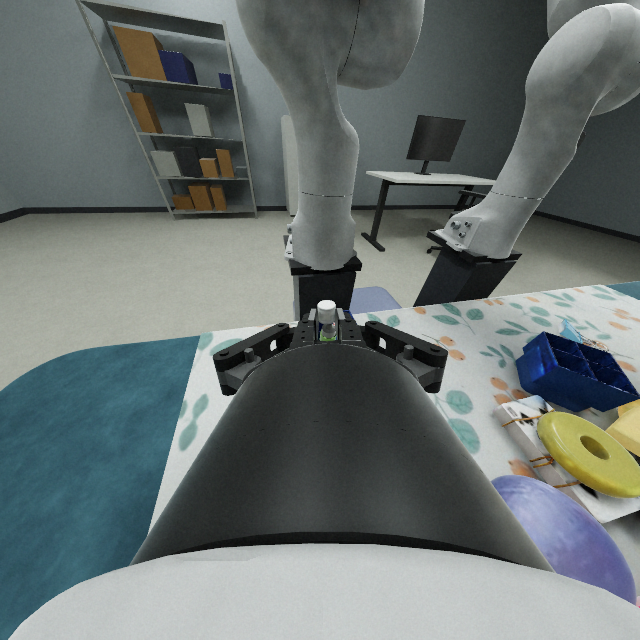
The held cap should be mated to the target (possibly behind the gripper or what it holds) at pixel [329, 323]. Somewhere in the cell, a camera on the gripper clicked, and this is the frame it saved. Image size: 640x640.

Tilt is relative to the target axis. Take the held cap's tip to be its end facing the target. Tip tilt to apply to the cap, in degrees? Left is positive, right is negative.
+5.7°

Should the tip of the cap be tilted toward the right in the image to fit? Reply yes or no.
no

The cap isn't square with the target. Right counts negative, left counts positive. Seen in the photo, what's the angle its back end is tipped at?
5.7°

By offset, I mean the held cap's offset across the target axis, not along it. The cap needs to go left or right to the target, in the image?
Right

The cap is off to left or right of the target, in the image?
Left

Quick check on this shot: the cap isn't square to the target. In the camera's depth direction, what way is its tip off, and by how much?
Toward the camera, 7.6°
